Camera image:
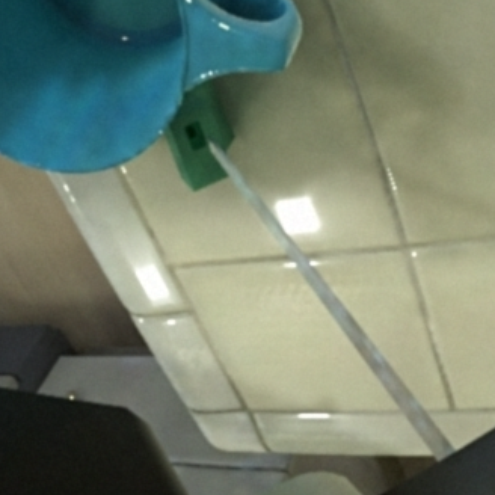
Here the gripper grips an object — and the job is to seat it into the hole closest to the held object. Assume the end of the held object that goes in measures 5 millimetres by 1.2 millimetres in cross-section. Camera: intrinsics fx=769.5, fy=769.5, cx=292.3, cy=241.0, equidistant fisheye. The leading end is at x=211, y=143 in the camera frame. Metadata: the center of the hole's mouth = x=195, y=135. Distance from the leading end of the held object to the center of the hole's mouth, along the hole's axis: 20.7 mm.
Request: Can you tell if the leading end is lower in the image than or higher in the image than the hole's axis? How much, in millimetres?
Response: 3 mm higher
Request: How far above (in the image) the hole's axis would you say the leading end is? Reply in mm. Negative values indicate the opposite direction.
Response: 3
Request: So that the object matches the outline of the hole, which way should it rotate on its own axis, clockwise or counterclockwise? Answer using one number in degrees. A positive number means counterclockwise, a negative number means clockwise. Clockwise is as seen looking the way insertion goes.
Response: 4
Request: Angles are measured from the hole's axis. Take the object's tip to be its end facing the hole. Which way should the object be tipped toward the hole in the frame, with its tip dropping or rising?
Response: dropping
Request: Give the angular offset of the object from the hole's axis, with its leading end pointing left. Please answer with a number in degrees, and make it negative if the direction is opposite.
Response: -4
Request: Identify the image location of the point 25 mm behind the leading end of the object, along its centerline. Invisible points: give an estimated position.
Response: x=231, y=170
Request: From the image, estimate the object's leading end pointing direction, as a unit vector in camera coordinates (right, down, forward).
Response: [-0.30, -0.39, 0.87]
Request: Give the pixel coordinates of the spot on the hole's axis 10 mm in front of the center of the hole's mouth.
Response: x=204, y=143
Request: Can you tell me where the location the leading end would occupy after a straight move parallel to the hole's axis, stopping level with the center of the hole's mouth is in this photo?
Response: x=192, y=128
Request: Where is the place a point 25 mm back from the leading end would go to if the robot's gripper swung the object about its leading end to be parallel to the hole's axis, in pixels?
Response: x=238, y=166
